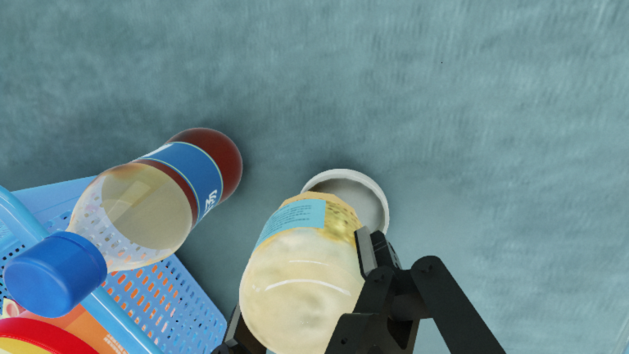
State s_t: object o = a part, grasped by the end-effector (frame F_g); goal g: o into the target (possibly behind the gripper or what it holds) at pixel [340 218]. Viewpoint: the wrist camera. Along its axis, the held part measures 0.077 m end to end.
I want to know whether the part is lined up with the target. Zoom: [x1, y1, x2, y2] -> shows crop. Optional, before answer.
[210, 104, 460, 354]
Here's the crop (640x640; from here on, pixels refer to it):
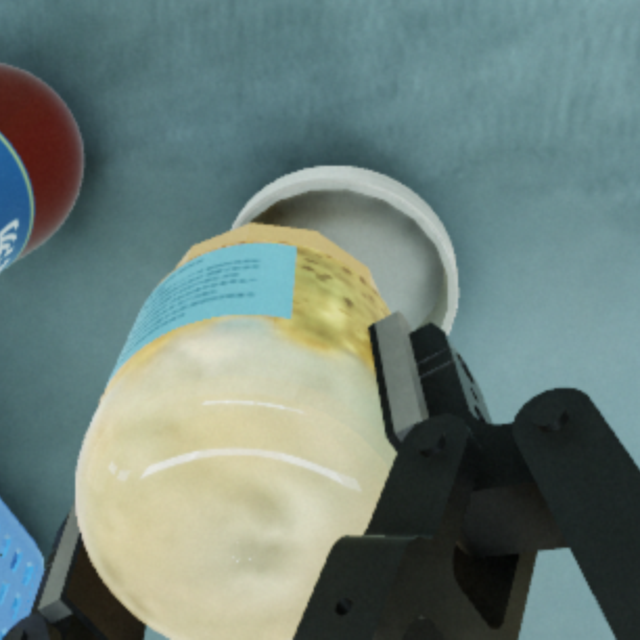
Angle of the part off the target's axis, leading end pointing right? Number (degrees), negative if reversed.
-5
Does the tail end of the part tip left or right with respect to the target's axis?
right
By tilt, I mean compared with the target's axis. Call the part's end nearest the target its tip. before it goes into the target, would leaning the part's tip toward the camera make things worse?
no
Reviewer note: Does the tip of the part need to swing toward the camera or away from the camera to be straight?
The tip needs to swing 4° toward the camera.
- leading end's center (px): (270, 335)
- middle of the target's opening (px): (334, 292)
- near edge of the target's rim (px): (358, 191)
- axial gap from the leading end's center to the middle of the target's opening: 26.8 mm
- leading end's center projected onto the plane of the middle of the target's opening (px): (284, 285)
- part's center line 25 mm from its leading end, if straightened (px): (254, 392)
